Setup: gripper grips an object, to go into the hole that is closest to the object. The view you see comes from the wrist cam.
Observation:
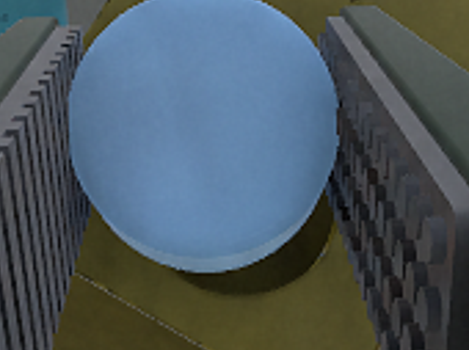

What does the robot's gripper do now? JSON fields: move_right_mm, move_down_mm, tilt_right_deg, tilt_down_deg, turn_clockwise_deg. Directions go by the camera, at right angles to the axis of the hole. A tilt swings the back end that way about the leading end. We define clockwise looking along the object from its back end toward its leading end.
{"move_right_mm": 4.8, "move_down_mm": 1.3, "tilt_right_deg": 1, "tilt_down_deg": -1, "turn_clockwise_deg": 0}
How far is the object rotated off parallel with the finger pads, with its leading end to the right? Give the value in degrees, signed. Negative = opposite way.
0
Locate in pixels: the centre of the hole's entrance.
(239, 190)
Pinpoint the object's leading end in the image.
(206, 153)
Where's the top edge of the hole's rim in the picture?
(239, 88)
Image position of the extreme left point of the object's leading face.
(86, 152)
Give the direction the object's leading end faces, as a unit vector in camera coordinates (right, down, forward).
[-0.03, 0.07, 1.00]
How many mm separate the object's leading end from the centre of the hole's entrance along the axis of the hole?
Unclear when looking along the axis: roughly 15 to 31 mm. A side view would help.
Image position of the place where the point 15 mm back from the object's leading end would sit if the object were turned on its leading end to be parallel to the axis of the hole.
(205, 124)
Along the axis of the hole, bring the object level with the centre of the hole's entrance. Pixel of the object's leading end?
(207, 182)
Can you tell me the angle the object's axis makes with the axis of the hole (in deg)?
1°
